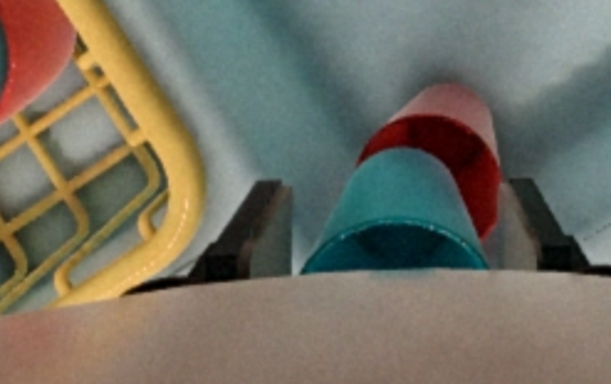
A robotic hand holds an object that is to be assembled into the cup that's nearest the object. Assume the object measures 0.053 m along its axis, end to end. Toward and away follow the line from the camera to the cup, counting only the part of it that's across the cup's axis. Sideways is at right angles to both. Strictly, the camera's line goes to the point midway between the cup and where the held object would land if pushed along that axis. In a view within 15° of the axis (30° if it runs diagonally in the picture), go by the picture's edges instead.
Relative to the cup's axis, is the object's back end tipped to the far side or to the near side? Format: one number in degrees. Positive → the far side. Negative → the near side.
-3
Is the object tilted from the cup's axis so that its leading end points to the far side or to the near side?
Far side
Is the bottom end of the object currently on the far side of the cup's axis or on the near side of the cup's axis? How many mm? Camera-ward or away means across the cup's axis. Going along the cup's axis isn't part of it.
Far side, 4 mm
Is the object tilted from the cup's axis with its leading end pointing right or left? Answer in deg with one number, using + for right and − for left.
-8
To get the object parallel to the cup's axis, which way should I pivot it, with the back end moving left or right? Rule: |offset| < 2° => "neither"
Left
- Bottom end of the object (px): (401, 204)
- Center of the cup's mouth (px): (427, 188)
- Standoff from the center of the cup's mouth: 6 mm
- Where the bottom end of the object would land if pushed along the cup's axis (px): (405, 194)
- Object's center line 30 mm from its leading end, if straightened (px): (378, 261)
